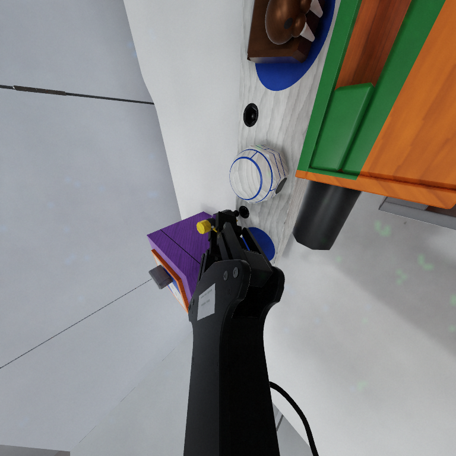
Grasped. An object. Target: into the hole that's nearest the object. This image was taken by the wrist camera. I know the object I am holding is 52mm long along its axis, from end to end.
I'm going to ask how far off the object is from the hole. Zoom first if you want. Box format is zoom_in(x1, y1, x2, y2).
zoom_in(190, 160, 290, 260)
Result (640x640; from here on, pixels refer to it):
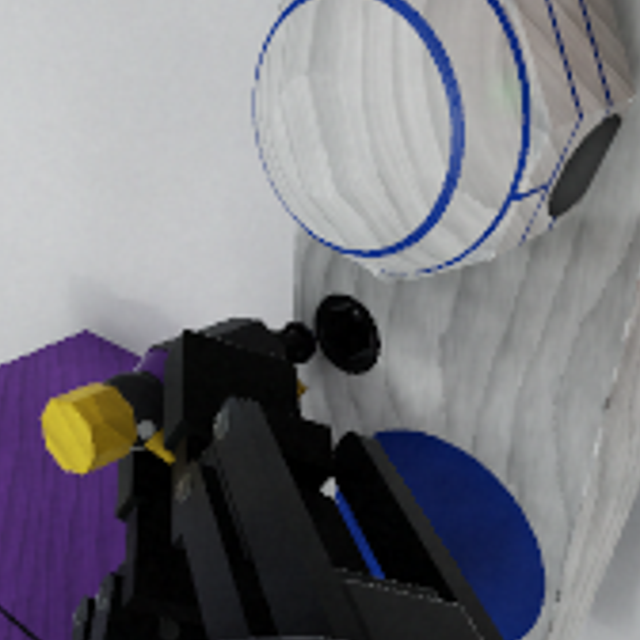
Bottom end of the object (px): (305, 339)
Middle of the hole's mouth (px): (346, 334)
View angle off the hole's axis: 45.3°
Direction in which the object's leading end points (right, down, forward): [0.65, -0.32, 0.69]
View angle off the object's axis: 40.8°
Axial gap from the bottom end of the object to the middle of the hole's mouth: 1.3 mm
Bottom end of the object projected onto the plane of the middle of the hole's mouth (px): (310, 336)
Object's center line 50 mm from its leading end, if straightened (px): (64, 462)
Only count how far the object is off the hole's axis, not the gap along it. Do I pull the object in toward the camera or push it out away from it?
Pull it in toward the camera, 7.8 mm.
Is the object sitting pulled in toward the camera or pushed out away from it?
Pushed out away from the camera, 7.8 mm.
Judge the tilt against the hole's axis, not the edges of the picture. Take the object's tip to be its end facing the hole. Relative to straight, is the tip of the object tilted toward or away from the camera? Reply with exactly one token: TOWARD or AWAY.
AWAY
